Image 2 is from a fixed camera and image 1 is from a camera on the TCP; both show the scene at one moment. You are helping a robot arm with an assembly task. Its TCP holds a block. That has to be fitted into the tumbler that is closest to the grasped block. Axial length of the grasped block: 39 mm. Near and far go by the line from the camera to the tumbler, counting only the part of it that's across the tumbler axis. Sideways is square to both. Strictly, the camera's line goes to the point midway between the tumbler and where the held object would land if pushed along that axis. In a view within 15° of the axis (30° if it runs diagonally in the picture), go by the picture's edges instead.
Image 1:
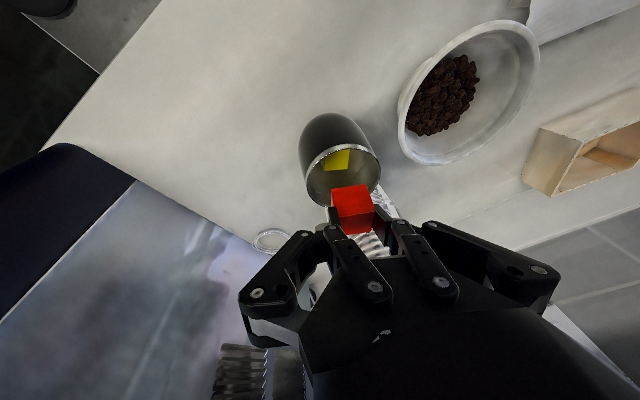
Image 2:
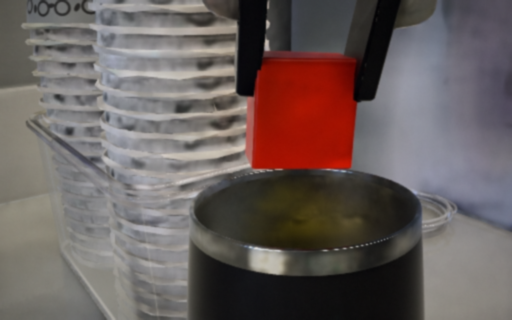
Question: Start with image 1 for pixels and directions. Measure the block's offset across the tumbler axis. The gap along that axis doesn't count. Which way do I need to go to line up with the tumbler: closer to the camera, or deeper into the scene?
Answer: Closer to the camera.

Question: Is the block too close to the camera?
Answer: No.

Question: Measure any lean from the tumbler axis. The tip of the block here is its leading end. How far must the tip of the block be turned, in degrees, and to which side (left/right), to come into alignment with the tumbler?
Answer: 7 degrees, left

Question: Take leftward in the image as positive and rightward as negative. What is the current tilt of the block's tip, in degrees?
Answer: -7°

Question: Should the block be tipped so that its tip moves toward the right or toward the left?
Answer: Its tip should move toward the left.

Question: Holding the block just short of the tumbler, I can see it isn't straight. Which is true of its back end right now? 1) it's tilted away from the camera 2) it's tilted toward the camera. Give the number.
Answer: 1

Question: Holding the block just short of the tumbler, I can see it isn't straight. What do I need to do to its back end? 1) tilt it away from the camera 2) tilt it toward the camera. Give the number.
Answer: 2

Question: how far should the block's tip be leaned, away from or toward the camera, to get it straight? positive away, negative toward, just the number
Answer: +5°
